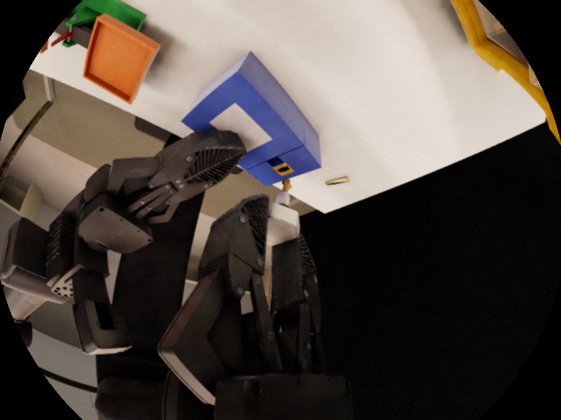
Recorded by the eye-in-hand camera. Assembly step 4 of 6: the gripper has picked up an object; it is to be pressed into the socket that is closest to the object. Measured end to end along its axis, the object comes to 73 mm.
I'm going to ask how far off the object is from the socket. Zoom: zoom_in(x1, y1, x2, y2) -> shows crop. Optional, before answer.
zoom_in(240, 130, 340, 230)
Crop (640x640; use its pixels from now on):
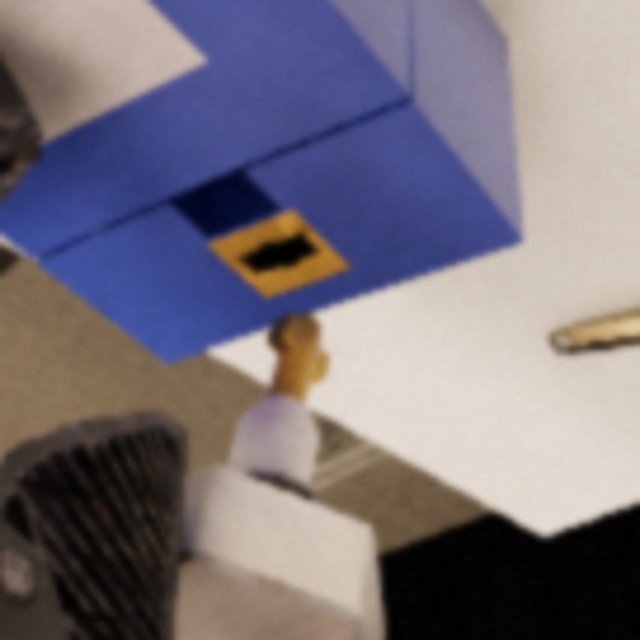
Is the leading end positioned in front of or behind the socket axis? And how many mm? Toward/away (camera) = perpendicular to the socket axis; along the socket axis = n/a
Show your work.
Leading end at (306, 318), socket at (279, 256)
Gap along the axis ≈ 14.1 mm
Pushed straight in, it lands at (310, 252)
Its miss has a component of 6.3 px toward the viewer
Scale that way ≈ 3.64 px/mm
Offset = 6.3 / 3.64 = 1.7 mm
Final answer: In front, 1.7 mm
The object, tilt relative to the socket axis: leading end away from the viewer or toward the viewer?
Away
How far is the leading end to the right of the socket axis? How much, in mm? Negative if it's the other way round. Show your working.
Leading end at (306, 318), socket at (279, 256)
Gap along the axis ≈ 14.1 mm
Pushed straight in, it lands at (310, 252)
Its miss has a component of 30.7 px to the right
Scale that way ≈ 5.9 px/mm
Offset = 30.7 / 5.9 = 5.2 mm
Final answer: 5.2
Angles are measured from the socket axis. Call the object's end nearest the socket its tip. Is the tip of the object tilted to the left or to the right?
The tip is tilted to the right.
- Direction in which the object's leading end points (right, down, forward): [0.17, -0.70, 0.69]
